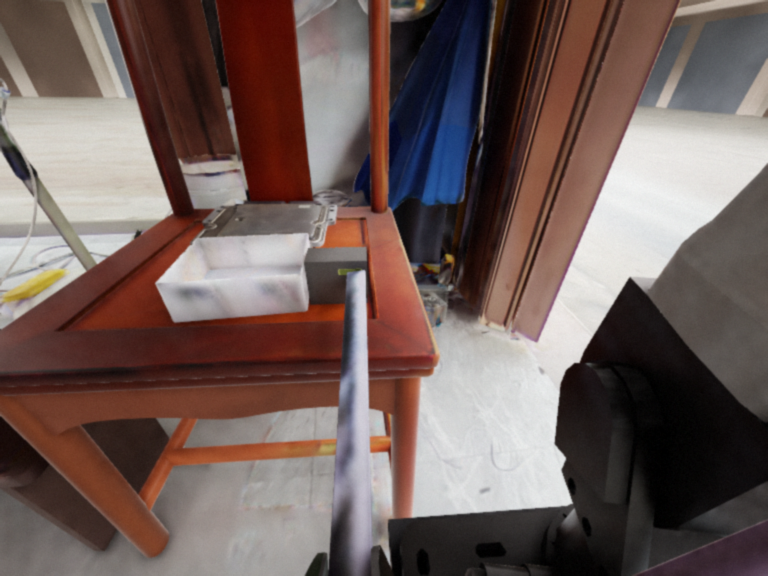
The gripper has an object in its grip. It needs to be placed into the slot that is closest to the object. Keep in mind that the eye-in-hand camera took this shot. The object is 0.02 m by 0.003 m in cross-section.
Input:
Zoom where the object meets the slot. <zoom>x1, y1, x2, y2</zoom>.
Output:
<zoom>290, 240, 390, 340</zoom>
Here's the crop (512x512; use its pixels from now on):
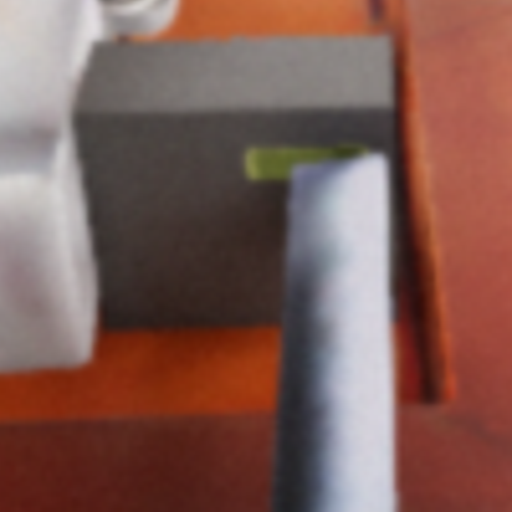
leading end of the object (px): (338, 166)
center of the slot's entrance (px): (308, 163)
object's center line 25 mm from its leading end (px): (337, 235)
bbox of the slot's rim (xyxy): [251, 148, 364, 178]
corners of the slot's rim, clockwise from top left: (251, 151), (363, 148), (364, 175), (253, 178)
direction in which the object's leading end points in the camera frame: [-0.06, -0.59, 0.81]
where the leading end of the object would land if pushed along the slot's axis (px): (338, 151)
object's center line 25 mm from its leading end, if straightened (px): (337, 232)
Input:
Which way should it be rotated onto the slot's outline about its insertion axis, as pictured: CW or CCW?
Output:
CW
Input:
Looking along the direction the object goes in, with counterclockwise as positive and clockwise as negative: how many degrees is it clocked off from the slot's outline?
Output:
7°
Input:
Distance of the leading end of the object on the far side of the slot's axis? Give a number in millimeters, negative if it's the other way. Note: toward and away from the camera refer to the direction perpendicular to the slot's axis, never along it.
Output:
-3.2
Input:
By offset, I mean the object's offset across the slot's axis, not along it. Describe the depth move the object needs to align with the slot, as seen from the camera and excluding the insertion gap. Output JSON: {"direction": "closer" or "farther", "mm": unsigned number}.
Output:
{"direction": "farther", "mm": 3.2}
